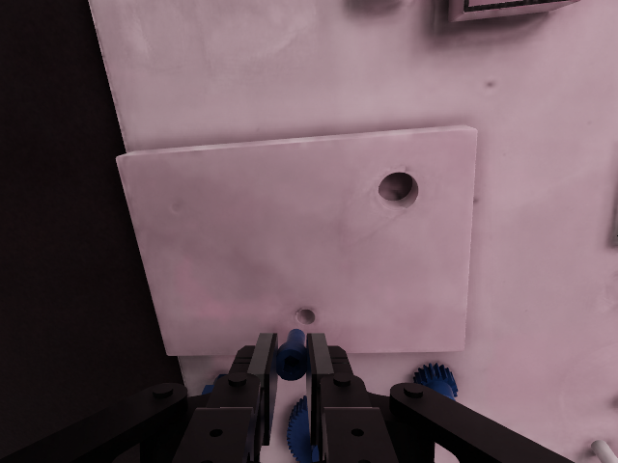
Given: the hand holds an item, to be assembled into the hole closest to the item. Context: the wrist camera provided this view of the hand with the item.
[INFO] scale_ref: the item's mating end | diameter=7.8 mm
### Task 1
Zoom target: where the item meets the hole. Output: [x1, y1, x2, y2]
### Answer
[220, 250, 380, 410]
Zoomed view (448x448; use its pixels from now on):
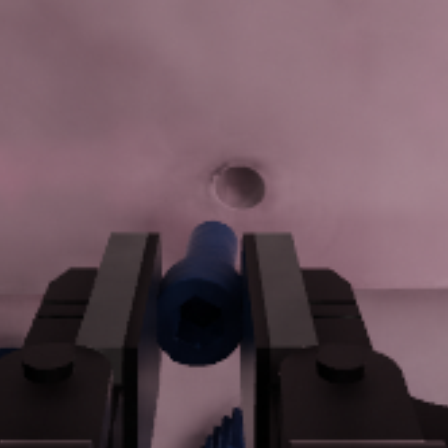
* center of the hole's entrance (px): [239, 188]
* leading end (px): [213, 243]
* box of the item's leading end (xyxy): [188, 219, 238, 267]
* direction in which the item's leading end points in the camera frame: [0.05, -0.12, 0.99]
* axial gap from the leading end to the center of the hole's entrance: 18.7 mm
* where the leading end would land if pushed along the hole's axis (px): [226, 177]
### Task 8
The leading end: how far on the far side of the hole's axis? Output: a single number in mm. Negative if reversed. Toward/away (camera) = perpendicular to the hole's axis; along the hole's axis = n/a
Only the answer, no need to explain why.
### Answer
-1.7
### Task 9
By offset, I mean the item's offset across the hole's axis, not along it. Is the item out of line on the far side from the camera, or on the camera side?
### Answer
On the camera side, 1.7 mm.
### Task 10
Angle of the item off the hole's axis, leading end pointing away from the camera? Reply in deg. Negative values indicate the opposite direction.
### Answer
14
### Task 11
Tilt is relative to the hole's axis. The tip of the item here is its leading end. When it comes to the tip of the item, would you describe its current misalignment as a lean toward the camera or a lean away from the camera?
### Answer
Away
